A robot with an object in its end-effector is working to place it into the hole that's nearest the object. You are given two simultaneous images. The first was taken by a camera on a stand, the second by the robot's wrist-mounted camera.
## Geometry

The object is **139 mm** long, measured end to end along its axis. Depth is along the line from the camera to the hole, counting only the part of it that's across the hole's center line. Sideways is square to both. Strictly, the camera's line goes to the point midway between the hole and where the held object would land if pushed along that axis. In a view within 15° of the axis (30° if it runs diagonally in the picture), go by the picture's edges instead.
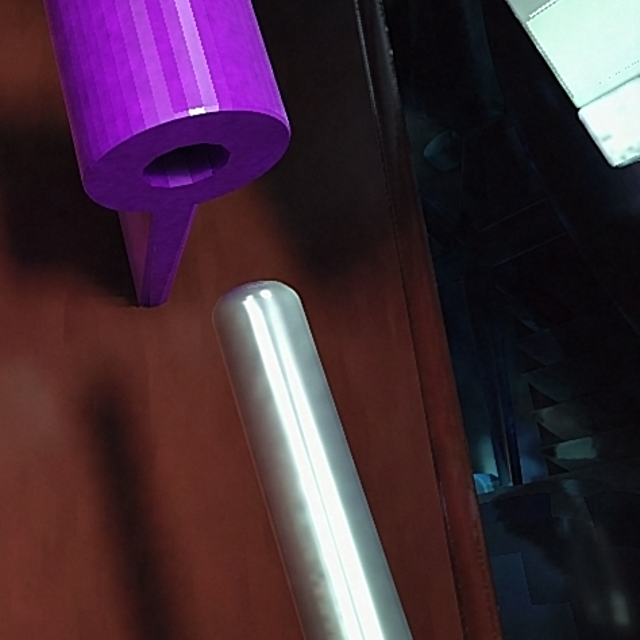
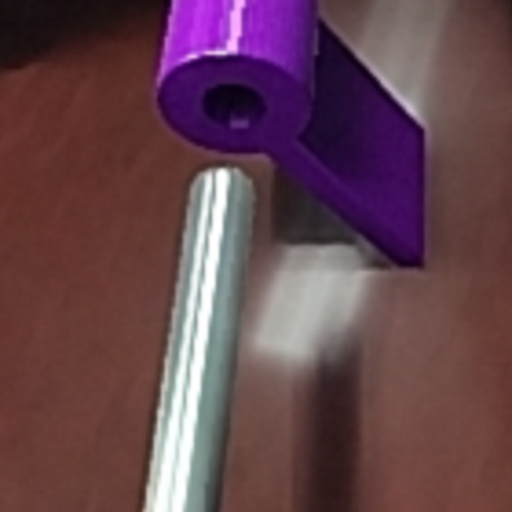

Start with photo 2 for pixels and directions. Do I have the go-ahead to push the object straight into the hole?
Not yet. Shift the object 4.0 mm away from the viewer. Then slide it straight in.
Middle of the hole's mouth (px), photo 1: (185, 166)
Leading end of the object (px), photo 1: (248, 289)
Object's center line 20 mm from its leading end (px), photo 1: (300, 457)
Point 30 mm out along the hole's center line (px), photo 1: (245, 394)
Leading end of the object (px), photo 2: (224, 179)
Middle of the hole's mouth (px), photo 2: (233, 106)
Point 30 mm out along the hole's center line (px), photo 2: (214, 254)
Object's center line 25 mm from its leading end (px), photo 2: (208, 312)
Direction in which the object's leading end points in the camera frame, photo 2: [0.12, -0.78, 0.62]
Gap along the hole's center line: 18.6 mm
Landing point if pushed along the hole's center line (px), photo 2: (235, 90)
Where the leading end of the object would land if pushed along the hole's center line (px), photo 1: (210, 151)
